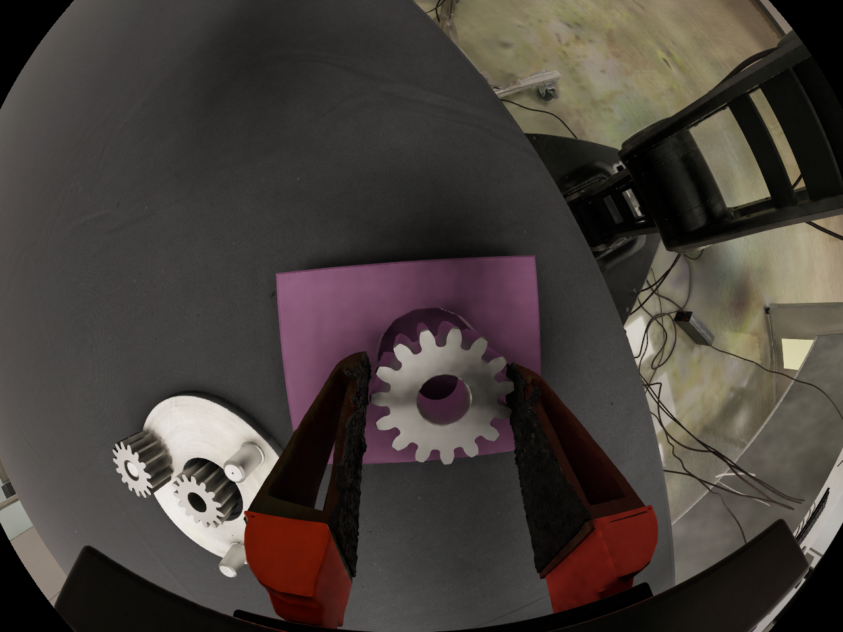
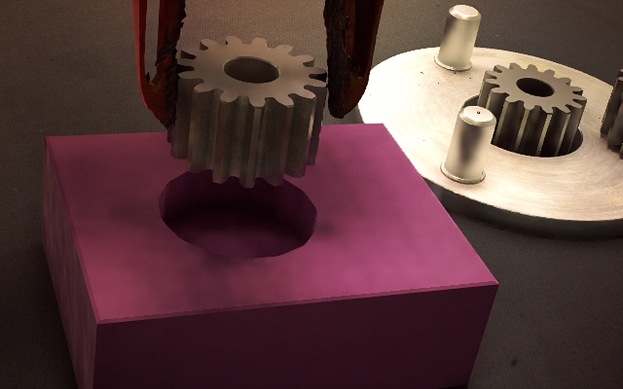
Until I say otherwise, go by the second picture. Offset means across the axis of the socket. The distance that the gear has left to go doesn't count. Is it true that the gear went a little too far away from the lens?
Yes
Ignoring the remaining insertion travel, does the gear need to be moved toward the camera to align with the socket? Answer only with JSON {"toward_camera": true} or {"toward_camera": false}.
{"toward_camera": true}
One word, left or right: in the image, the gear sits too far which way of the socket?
left
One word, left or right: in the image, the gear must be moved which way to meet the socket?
right
